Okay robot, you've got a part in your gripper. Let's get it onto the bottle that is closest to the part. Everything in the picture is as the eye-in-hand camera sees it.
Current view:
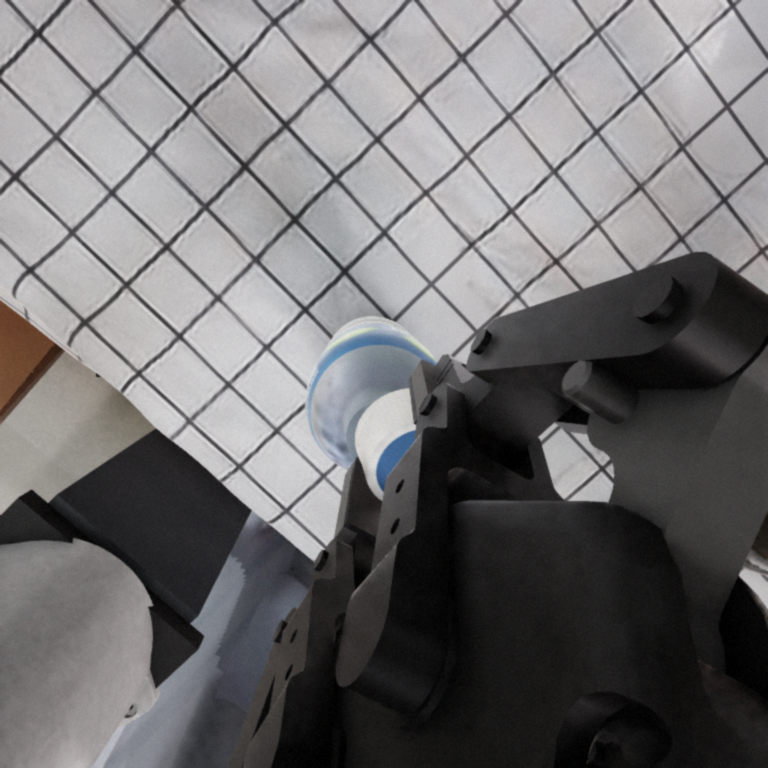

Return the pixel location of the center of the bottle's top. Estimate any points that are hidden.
(382, 437)

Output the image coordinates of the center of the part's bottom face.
(406, 434)

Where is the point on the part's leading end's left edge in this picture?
(355, 447)

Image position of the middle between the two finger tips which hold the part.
(412, 441)

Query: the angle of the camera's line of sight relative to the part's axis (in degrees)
35

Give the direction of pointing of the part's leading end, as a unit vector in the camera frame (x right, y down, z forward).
[-0.20, -0.45, 0.87]

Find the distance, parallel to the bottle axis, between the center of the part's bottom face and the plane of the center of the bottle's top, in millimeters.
21 mm

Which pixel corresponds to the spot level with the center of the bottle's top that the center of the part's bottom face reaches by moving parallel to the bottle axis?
(401, 417)

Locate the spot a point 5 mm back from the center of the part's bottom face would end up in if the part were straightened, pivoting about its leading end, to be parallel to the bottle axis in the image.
(407, 438)

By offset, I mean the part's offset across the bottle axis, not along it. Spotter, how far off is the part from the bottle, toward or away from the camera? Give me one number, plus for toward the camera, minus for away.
+6 mm

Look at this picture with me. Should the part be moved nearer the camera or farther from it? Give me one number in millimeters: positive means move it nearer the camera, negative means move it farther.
-6 mm

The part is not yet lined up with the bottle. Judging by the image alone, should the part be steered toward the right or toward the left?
Toward the left

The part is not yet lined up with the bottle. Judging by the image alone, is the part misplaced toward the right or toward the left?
Toward the right

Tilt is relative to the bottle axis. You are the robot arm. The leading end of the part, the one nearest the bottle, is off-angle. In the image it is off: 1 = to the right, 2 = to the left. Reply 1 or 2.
2

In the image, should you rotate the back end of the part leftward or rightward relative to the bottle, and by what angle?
Leftward, 5°

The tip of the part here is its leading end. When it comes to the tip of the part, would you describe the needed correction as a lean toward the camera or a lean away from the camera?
Away
